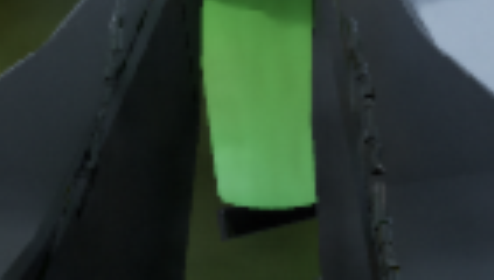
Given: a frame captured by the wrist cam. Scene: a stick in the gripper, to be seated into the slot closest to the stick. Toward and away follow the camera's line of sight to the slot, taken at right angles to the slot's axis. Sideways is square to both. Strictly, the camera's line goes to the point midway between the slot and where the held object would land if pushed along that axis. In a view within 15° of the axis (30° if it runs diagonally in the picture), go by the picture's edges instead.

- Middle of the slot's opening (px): [281, 210]
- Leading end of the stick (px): [272, 200]
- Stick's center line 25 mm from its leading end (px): [266, 120]
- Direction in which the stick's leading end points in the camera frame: [0.01, 0.54, 0.84]
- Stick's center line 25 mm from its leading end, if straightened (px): [230, 106]
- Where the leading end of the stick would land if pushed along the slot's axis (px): [277, 213]

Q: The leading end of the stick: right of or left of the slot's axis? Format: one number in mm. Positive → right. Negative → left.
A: -0.6

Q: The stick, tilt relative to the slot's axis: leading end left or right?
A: Left

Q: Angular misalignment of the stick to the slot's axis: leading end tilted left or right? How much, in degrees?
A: 6° left

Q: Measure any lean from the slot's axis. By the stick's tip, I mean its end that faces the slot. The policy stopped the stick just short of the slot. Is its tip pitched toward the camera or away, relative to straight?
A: Its tip is pitched away from the camera.

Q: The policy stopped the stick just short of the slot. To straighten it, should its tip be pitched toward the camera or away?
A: Its tip should be pitched toward the camera.

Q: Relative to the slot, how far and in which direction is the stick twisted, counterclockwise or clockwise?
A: It's twisted 11° clockwise.

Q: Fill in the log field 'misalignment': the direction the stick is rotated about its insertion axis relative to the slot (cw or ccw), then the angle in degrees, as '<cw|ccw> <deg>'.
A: cw 11
